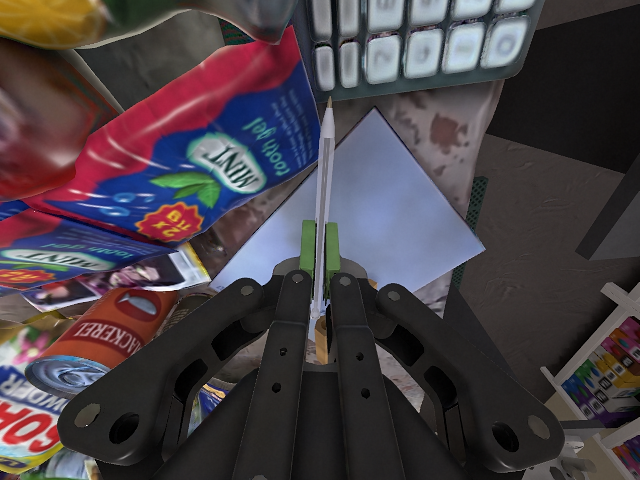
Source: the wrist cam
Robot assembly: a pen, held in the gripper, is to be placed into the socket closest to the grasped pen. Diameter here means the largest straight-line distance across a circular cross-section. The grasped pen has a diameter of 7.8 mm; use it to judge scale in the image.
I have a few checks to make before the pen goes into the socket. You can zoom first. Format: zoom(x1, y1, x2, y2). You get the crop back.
zoom(270, 260, 370, 360)
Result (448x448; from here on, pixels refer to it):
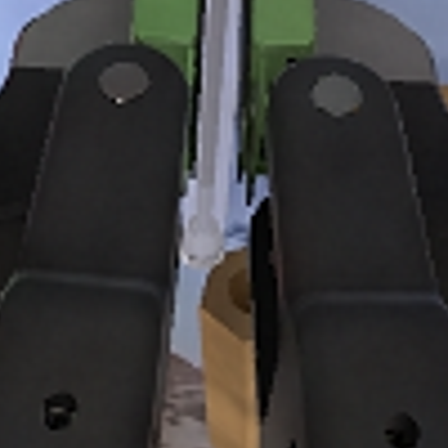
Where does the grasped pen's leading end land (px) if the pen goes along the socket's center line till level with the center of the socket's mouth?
[202, 268]
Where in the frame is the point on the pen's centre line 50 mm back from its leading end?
[216, 26]
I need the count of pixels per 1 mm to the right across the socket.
6.0
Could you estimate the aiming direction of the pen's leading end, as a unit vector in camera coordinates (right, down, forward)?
[-0.06, 0.83, 0.56]
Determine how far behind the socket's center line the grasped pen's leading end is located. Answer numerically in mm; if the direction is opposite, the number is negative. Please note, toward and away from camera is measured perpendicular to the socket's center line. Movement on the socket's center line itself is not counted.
4.7
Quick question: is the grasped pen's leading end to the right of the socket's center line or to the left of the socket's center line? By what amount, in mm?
left, 8.9 mm
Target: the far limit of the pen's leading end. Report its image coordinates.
[200, 233]
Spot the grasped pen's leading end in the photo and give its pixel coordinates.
[201, 252]
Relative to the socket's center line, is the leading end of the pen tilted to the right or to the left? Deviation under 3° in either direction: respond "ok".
left
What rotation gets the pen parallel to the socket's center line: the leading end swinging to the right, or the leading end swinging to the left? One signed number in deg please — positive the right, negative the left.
5
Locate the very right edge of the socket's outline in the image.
[285, 287]
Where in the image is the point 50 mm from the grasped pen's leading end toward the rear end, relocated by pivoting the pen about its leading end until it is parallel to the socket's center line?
[183, 26]
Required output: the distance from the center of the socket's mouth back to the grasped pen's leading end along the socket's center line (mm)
4.2 mm
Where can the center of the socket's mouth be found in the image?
[256, 289]
